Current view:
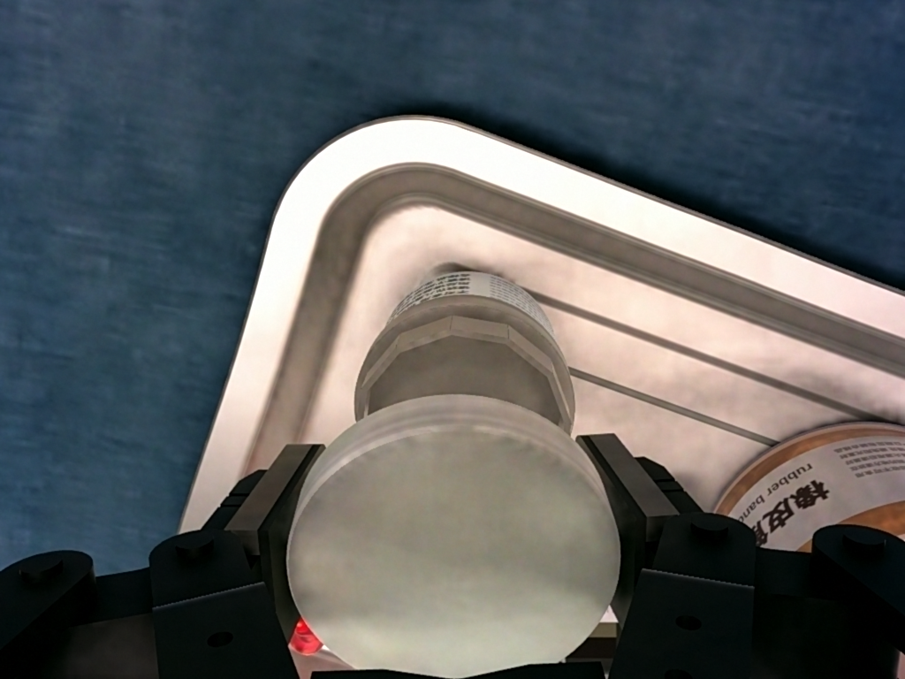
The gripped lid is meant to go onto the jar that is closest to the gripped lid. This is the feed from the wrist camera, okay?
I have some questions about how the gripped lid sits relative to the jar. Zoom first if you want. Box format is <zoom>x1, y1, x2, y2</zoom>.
<zoom>190, 149, 720, 679</zoom>
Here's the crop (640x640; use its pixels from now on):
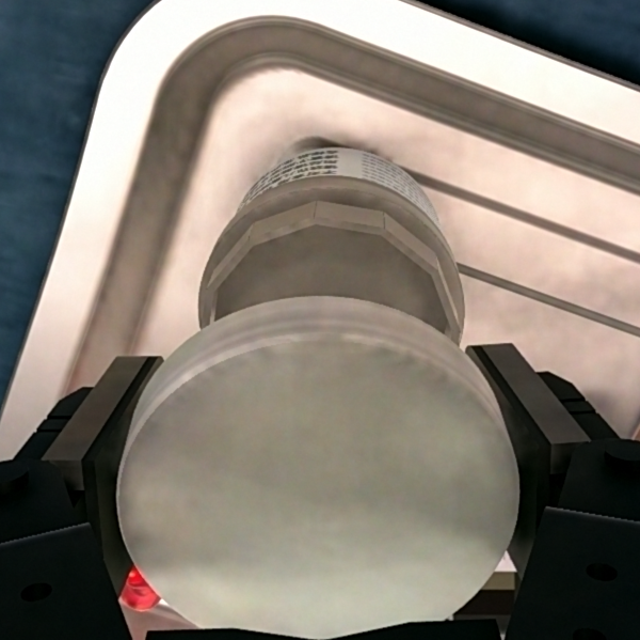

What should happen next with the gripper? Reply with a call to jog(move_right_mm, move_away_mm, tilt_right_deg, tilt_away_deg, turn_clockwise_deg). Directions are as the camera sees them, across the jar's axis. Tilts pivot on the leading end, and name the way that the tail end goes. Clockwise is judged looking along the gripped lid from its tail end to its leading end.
jog(-0.1, 0.0, -5, -5, 0)

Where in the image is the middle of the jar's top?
(327, 341)

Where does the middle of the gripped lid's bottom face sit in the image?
(317, 460)

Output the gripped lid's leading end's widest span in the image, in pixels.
376

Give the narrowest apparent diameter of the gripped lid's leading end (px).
305

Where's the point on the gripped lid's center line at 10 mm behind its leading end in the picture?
(318, 509)

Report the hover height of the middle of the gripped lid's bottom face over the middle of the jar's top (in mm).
37.6

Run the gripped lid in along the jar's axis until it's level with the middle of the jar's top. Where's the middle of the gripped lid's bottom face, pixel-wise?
(328, 341)
